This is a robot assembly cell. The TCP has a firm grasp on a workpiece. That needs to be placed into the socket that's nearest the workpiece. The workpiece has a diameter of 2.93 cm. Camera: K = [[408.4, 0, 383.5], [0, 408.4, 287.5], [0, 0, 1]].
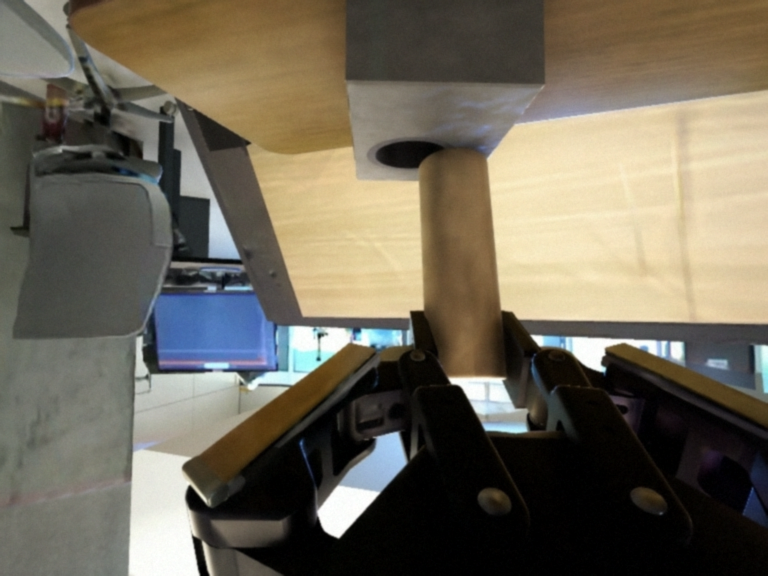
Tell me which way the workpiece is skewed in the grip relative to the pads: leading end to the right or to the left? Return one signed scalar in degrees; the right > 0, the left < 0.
-1

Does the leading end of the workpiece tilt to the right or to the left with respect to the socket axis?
left

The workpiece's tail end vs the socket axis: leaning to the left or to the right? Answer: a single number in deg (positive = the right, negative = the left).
+2

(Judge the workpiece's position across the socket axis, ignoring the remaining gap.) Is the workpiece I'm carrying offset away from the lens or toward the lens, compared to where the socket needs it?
It's offset away from the lens.

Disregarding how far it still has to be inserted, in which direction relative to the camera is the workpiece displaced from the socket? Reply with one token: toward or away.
away

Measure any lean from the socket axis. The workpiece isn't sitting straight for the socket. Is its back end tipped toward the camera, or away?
Toward

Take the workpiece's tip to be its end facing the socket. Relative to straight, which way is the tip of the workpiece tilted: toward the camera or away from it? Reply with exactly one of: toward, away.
away
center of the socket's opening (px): (411,155)
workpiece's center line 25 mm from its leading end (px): (455,220)
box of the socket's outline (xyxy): [375, 140, 448, 168]
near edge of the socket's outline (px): (409,140)
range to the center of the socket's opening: 18.1 cm
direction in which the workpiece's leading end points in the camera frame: [-0.01, -0.96, 0.28]
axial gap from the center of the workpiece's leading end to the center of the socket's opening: 3.3 mm
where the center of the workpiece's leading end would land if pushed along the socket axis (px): (452,159)
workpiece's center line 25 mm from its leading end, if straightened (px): (452,224)
